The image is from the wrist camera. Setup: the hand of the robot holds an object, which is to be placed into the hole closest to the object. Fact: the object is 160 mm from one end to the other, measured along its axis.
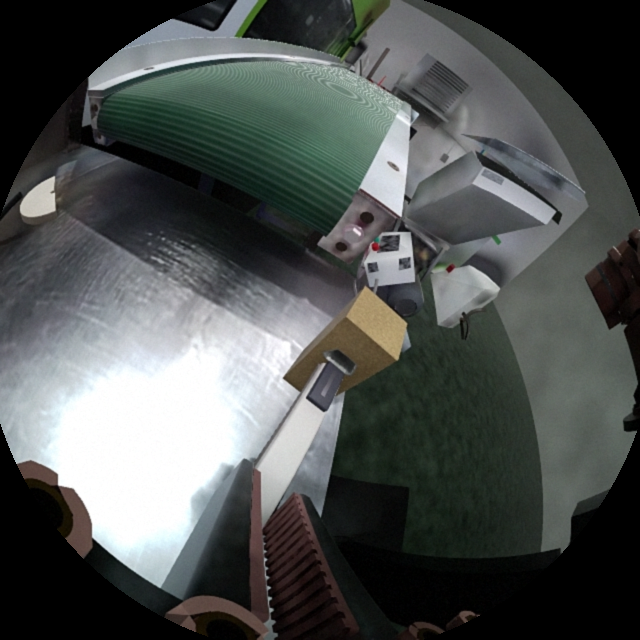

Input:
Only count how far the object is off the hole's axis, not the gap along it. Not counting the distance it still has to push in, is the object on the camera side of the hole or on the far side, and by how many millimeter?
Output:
On the far side, 5 mm.

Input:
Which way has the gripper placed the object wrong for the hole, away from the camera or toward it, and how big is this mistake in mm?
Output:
Away from the camera, 5 mm.

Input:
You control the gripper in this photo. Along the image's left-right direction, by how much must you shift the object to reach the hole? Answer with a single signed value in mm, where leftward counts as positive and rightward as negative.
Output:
-2 mm

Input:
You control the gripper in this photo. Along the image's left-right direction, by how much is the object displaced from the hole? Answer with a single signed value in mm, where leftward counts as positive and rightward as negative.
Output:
+2 mm

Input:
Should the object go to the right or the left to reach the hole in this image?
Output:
The right

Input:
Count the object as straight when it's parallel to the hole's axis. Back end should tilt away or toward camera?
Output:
away

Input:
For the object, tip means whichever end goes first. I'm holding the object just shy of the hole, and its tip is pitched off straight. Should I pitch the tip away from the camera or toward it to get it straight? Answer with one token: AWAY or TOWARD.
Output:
TOWARD

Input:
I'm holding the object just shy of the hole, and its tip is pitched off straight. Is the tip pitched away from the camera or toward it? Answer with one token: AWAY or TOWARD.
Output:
AWAY
